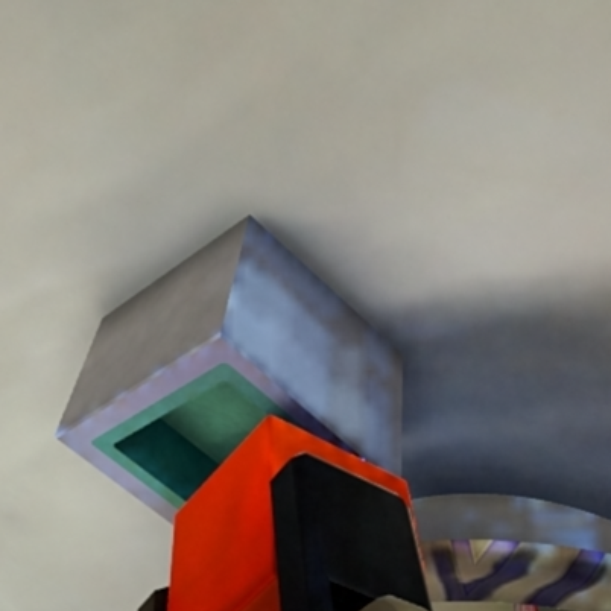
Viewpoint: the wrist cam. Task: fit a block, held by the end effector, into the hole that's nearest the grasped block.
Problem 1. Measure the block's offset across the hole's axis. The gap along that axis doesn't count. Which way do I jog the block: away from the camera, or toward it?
away

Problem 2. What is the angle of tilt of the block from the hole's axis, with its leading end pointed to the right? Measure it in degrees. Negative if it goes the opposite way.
-9.3

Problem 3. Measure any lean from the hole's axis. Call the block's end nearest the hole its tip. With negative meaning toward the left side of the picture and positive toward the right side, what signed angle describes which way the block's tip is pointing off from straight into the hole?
-9.3°

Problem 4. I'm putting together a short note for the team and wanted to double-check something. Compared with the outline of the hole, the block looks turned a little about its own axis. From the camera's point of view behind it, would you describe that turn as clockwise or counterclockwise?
Counterclockwise

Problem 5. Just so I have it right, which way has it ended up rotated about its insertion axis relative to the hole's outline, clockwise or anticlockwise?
Anticlockwise

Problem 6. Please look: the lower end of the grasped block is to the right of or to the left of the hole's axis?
Right

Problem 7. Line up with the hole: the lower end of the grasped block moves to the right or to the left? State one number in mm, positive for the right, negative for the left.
-12.3

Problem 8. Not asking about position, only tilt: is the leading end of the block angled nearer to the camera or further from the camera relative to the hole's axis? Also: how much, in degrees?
Further, 5.2°
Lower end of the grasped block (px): [288, 497]
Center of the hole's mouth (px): [224, 460]
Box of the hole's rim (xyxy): [111, 379, 342, 531]
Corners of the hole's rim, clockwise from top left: [111, 445], [224, 379], [342, 476], [224, 531]
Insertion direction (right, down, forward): [0.18, -0.55, 0.82]
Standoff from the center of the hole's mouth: 6.3 mm
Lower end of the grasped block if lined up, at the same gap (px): [218, 489]
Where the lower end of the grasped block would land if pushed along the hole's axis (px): [292, 467]
